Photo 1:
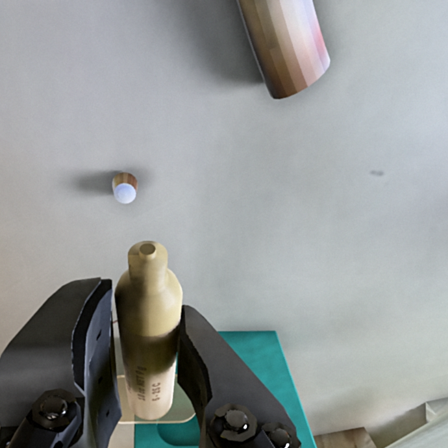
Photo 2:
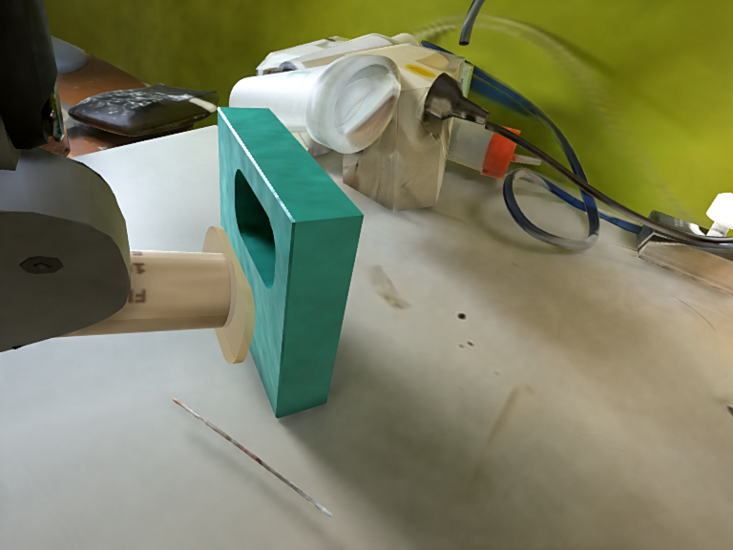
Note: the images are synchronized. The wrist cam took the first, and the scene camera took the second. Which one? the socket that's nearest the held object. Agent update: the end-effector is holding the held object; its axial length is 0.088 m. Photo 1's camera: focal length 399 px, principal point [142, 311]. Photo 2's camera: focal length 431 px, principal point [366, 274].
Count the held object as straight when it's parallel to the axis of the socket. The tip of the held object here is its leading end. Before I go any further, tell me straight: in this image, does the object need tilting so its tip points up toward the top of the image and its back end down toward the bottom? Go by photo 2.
Yes
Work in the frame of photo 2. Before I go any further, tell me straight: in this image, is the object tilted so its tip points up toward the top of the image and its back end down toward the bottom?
No
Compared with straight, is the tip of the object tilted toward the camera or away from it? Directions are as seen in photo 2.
The tip is tilted 7° away from the camera.
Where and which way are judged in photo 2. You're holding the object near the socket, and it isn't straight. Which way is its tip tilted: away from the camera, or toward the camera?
away
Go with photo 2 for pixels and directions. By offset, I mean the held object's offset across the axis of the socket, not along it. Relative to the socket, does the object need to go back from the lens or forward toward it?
Back from the lens, 17.4 mm.
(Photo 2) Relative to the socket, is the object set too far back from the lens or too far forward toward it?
Too far forward toward the lens, 17.4 mm.
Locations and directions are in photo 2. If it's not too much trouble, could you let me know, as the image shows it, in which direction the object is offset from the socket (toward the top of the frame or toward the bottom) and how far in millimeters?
Toward the bottom of the frame, 16.1 mm
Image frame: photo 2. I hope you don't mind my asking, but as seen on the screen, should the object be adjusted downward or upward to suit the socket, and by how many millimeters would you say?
Upward, 16.1 mm
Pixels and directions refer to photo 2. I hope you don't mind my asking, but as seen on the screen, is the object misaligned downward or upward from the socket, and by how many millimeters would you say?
Downward, 16.1 mm
